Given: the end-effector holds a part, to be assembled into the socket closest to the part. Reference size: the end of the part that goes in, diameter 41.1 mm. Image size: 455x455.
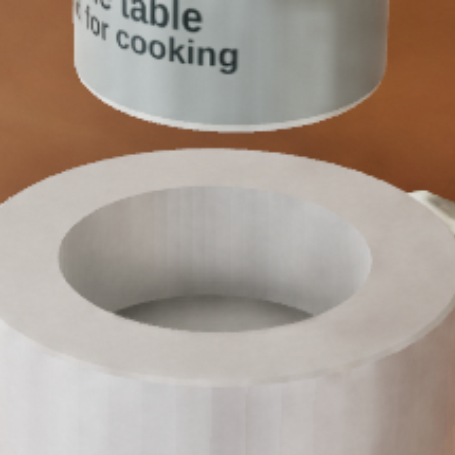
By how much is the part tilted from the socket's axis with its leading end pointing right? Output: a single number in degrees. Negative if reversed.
0
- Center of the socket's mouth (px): (214, 255)
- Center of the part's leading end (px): (229, 69)
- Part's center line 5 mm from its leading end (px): (230, 34)
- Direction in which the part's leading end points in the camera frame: [0.01, 0.88, 0.48]
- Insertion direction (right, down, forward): [0.01, 0.88, 0.48]
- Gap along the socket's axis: 28.3 mm
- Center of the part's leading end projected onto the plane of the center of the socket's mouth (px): (227, 259)
